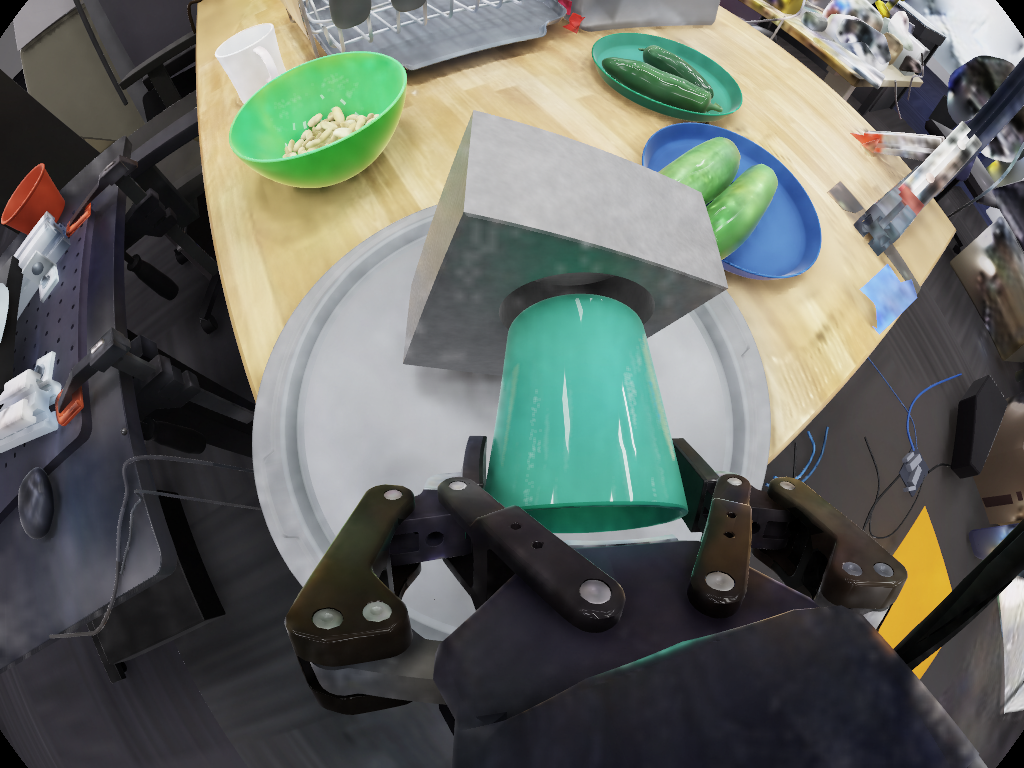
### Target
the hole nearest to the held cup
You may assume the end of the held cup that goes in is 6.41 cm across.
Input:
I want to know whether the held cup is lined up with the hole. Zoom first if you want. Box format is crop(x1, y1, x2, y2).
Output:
crop(350, 240, 800, 690)
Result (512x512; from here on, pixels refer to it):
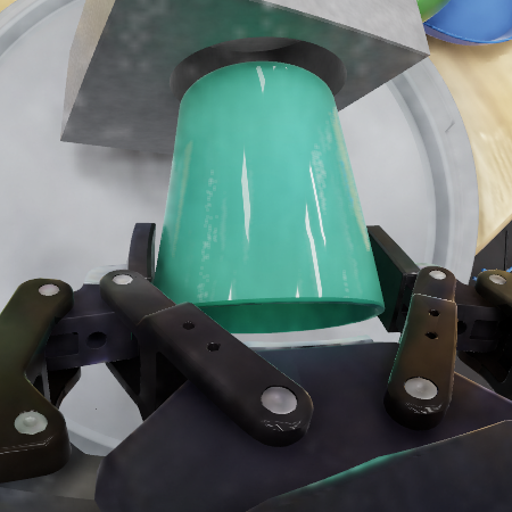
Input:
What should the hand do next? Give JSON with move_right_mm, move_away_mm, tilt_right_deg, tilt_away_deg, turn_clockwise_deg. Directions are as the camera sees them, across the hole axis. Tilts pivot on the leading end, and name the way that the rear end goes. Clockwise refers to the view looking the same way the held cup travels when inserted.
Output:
{"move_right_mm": 0.6, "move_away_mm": -7.4, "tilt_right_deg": 0, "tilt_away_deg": 8, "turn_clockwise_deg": 0}
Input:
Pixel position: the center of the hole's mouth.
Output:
(258, 84)
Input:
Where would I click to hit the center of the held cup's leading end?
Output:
(258, 101)
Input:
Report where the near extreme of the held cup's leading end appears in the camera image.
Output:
(255, 57)
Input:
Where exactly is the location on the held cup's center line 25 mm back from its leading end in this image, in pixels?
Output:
(260, 160)
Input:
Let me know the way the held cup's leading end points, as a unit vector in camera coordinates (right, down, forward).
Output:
[0.03, -0.91, 0.42]
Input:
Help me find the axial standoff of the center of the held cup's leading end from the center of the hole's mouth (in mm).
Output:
3.5
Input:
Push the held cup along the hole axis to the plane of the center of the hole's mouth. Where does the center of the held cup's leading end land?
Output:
(257, 93)
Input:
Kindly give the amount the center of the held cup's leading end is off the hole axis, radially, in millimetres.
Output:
7.4
